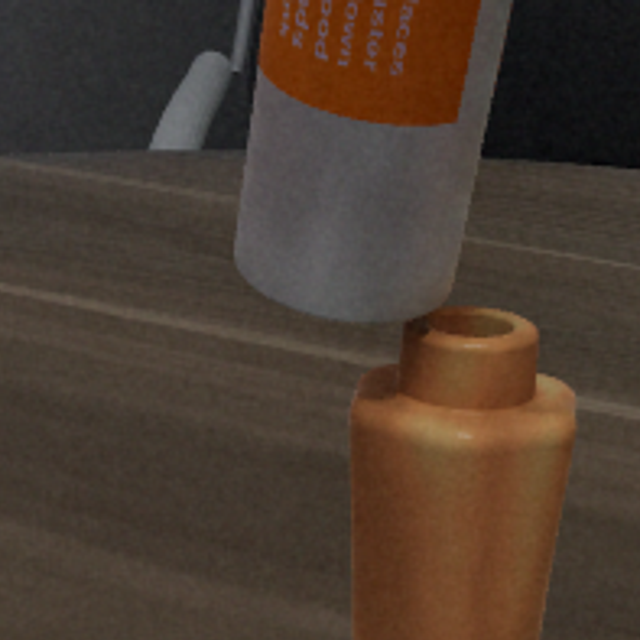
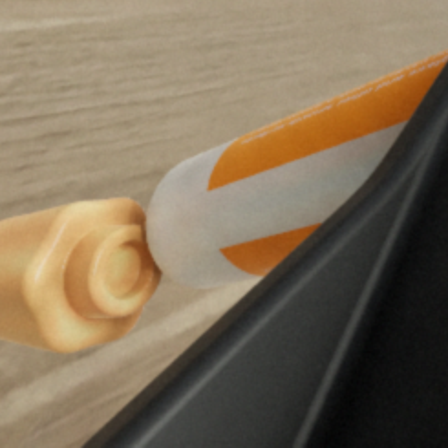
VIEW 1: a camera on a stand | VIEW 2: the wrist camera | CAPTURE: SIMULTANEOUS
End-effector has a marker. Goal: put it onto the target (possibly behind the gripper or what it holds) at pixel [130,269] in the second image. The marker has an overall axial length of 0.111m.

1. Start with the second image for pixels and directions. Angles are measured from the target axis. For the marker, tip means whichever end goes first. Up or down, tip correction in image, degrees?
Up 5°

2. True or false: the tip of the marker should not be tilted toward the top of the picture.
False

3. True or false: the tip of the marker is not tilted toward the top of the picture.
True

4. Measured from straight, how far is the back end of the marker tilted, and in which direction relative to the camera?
12°, toward the camera

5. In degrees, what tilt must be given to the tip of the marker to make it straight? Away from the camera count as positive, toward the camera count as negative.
-12°

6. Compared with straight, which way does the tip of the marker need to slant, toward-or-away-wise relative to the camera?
Toward the camera

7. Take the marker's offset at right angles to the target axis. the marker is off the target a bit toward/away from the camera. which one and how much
away, 9 mm

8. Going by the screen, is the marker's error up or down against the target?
The error is up on the screen.

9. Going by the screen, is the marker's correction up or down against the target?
The correction is down on the screen.
